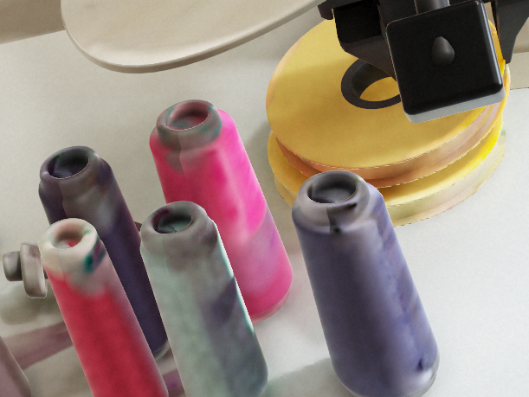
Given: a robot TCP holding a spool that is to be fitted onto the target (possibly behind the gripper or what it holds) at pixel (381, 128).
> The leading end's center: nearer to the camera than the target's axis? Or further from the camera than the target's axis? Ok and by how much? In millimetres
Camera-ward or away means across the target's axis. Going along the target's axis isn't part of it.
4 mm further
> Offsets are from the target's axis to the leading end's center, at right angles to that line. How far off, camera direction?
4 mm too far from the camera.
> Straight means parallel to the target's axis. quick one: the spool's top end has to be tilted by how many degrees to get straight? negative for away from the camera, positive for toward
-7.5°
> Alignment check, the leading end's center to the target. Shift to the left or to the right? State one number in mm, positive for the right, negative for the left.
-7
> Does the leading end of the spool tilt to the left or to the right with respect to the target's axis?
Right
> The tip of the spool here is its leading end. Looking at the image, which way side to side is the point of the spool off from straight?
Right
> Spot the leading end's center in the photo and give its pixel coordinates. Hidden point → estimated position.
[389, 99]
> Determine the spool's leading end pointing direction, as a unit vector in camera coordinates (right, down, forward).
[0.36, 0.59, 0.72]
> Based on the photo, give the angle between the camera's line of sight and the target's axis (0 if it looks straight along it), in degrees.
53.1
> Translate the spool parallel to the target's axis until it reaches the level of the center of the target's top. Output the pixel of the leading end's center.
[394, 121]
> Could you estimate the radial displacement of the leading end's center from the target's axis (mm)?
8
